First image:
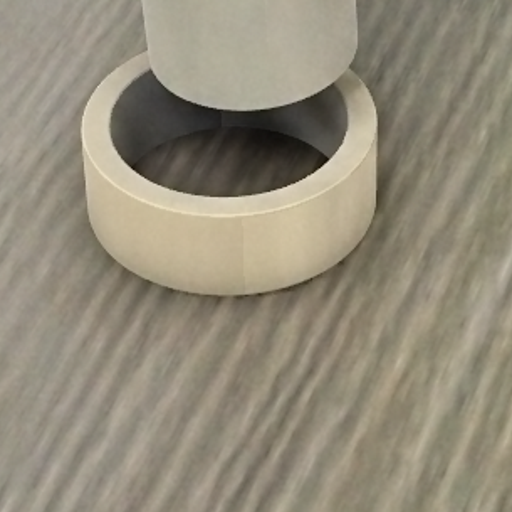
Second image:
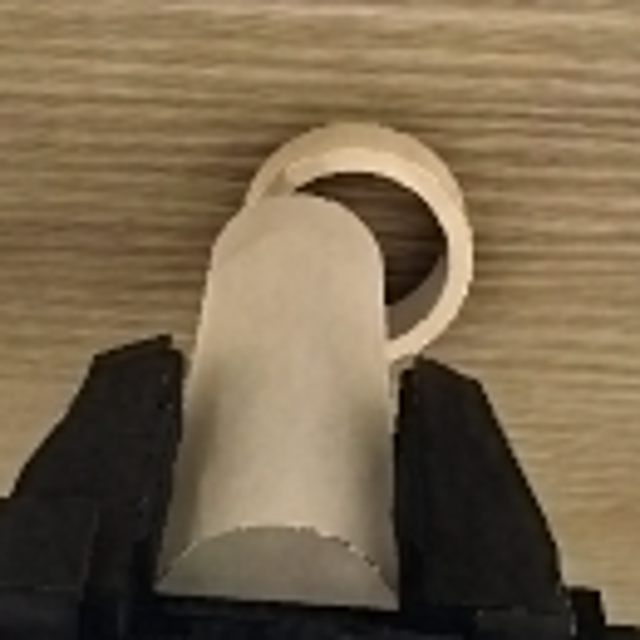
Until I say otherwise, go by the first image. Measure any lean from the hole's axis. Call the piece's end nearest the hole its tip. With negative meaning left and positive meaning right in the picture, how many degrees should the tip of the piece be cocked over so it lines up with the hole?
-2.9°
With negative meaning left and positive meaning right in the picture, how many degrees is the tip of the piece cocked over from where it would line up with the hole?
2.9°
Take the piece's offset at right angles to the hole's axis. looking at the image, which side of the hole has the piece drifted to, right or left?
right
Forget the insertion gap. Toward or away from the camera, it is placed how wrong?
Too far away from the camera
